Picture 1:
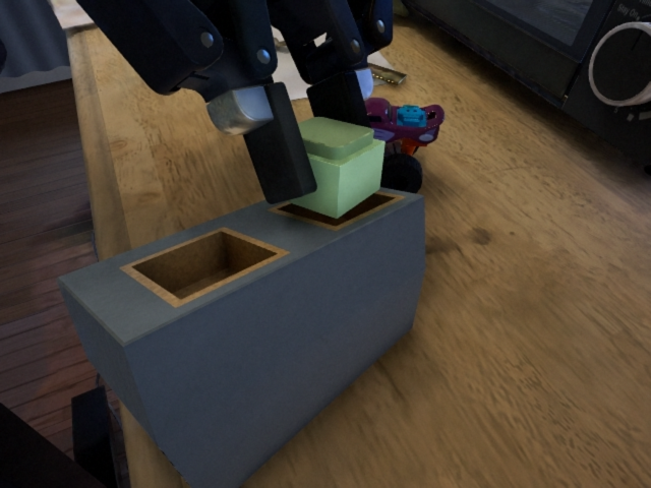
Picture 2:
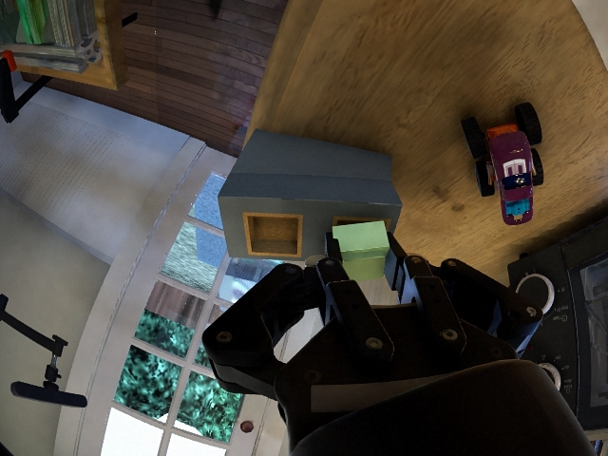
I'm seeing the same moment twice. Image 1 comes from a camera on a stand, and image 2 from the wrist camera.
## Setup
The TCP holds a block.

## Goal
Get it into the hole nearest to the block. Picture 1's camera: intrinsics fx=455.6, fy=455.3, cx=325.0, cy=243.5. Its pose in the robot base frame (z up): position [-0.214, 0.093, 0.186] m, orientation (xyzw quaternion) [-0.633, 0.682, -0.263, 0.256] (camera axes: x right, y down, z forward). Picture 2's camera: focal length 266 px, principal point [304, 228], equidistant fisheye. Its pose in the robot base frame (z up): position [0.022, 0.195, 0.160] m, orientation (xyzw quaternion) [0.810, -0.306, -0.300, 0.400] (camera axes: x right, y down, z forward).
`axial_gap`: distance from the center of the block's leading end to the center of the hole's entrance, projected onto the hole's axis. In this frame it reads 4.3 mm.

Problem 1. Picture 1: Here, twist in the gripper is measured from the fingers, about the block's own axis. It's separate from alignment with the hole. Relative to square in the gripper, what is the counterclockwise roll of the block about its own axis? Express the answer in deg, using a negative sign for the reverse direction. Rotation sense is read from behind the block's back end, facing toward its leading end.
+9
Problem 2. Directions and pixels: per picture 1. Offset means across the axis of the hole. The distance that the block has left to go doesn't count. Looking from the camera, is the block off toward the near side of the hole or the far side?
Far side
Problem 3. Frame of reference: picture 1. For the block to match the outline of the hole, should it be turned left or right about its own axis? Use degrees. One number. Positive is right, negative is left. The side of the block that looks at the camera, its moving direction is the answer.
-12
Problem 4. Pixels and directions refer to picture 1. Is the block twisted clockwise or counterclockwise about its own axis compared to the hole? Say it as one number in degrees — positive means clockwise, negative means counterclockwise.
-12
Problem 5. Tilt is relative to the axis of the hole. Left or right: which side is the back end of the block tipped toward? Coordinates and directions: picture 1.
Right
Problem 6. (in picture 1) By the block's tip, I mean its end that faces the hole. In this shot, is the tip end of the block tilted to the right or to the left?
It's tilted to the left.
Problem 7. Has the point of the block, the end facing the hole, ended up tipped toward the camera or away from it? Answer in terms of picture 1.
Away from it
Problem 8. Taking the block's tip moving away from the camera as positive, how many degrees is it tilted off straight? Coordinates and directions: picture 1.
7°
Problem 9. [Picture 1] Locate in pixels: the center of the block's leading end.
[324, 191]
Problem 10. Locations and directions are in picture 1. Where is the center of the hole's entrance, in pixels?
[335, 203]
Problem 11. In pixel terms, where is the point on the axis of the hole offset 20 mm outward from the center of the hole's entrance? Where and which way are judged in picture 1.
[330, 151]
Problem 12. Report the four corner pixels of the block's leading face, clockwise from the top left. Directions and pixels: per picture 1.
[265, 194], [313, 169], [380, 189], [336, 219]
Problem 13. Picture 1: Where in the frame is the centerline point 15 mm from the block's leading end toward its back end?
[325, 154]
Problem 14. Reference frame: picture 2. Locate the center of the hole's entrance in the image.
[358, 239]
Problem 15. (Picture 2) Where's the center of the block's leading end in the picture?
[358, 238]
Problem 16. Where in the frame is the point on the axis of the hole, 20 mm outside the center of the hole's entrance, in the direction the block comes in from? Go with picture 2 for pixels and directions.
[362, 261]
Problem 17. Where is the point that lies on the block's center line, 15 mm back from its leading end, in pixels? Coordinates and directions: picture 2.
[361, 258]
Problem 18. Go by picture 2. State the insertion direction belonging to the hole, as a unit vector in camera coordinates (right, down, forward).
[0.03, -0.63, 0.77]
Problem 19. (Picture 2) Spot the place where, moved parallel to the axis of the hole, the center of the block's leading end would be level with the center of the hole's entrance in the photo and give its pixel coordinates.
[357, 234]
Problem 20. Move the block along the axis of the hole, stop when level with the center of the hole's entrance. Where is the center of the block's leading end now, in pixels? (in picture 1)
[325, 202]
